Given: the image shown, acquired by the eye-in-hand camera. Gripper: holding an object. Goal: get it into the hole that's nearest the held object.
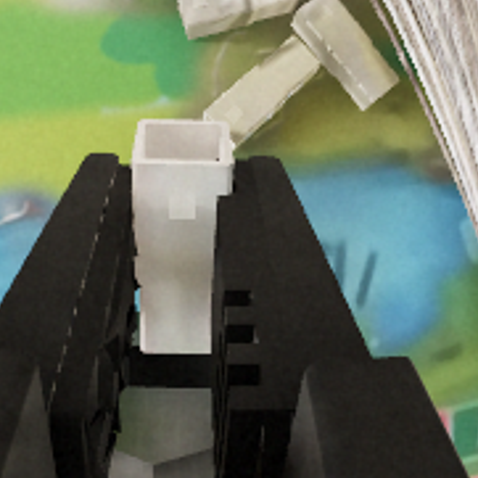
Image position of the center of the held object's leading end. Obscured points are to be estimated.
(178, 327)
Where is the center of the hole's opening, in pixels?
(166, 365)
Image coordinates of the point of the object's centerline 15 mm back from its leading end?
(181, 230)
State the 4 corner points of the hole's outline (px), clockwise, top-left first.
(124, 344), (213, 346), (214, 388), (112, 385)
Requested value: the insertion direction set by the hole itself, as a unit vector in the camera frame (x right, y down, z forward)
[0.00, 1.00, 0.05]
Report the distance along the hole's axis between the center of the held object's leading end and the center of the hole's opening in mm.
5.4 mm
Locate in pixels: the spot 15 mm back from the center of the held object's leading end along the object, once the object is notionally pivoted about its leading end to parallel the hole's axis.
(179, 210)
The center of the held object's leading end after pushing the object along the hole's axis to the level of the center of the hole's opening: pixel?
(178, 366)
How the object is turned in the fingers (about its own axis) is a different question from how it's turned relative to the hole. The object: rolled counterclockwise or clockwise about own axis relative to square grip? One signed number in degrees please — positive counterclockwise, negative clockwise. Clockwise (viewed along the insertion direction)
0.7
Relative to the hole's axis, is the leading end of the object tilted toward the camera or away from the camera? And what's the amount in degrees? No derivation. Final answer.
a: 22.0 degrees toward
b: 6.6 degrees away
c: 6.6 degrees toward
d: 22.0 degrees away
d
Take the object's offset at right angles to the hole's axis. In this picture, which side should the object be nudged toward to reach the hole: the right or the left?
It should be nudged toward the left.
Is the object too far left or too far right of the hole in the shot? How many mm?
Right, 1.5 mm
